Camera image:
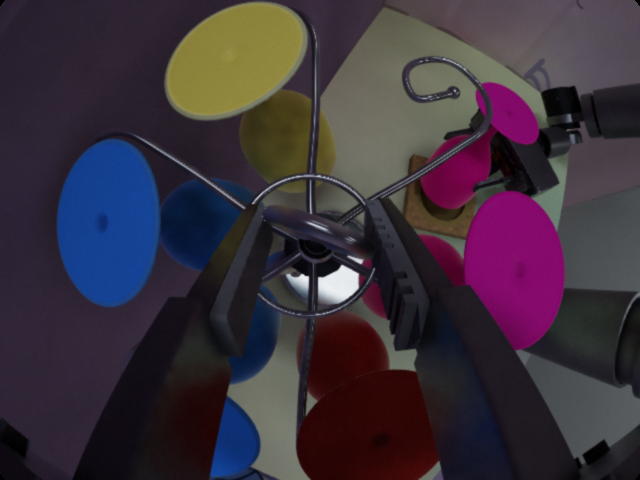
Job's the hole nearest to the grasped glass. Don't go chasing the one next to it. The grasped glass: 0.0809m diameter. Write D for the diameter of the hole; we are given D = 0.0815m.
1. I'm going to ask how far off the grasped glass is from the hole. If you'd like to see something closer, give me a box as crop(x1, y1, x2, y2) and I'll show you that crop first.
crop(370, 110, 550, 290)
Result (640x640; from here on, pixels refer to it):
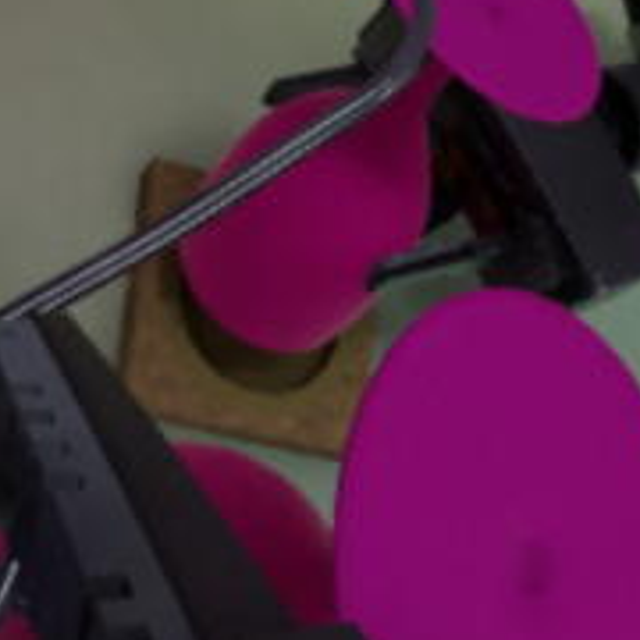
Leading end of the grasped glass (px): [270, 259]
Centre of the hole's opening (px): [263, 303]
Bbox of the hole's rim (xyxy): [179, 216, 341, 393]
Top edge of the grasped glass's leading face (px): [253, 173]
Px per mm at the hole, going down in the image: 2.2
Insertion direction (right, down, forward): [0.03, 0.09, 1.00]
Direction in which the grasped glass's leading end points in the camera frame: [0.00, 0.24, 0.97]
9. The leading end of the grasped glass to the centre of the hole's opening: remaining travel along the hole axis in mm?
Can't tell exactly from this far: probably 16 to 61 mm. A closer look would settle it.
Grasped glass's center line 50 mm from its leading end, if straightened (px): [324, 220]
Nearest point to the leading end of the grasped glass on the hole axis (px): [301, 279]
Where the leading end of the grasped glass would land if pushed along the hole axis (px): [234, 284]
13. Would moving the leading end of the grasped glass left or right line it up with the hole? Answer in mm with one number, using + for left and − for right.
-13.7
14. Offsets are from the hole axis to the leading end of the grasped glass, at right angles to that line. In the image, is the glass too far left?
Yes
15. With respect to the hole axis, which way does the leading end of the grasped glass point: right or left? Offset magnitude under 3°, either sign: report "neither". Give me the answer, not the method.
neither
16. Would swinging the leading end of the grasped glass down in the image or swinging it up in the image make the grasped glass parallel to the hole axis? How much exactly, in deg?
Up, 9°
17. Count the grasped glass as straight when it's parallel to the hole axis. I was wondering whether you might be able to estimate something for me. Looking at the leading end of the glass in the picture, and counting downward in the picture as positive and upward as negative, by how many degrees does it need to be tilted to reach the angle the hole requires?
-9°
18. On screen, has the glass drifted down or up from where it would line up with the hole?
Up
